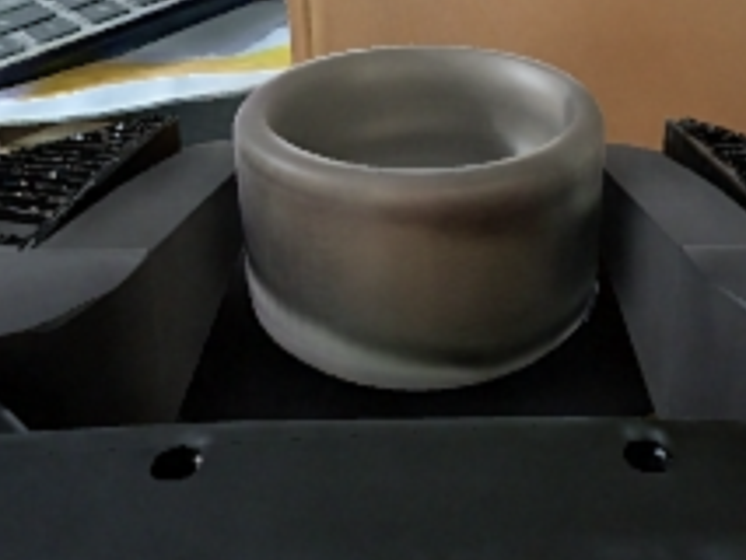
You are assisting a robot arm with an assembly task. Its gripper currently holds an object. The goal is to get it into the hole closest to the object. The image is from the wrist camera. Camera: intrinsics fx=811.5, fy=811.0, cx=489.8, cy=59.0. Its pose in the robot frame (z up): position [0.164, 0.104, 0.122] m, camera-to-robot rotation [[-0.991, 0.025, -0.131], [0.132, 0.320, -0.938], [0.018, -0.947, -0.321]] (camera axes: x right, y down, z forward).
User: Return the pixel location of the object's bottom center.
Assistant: (425, 280)
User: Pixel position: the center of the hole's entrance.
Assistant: (430, 272)
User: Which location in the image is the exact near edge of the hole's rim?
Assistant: (432, 390)
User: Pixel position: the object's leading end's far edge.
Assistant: (425, 201)
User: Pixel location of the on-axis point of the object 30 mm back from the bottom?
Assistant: (424, 131)
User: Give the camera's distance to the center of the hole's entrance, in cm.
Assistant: 16.0 cm
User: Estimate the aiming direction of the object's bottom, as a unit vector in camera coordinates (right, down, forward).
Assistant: [-0.02, 0.94, 0.33]
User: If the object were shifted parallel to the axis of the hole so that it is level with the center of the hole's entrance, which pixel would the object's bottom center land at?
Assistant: (425, 288)
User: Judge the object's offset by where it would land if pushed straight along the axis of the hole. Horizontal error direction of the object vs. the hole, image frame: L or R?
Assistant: L
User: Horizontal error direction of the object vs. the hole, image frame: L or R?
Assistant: L
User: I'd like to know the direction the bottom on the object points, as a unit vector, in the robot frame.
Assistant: [0.00, -0.01, -1.00]
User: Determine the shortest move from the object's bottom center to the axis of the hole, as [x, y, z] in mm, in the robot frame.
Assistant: [-1.3, -4.8, 0.0]
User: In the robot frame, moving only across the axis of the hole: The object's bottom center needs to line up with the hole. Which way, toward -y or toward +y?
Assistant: -y
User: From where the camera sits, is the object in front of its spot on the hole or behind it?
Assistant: in front
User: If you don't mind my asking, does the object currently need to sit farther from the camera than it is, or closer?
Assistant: farther
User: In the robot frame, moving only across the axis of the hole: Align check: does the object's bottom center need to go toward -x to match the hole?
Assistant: Yes
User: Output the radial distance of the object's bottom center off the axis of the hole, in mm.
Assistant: 5.0 mm
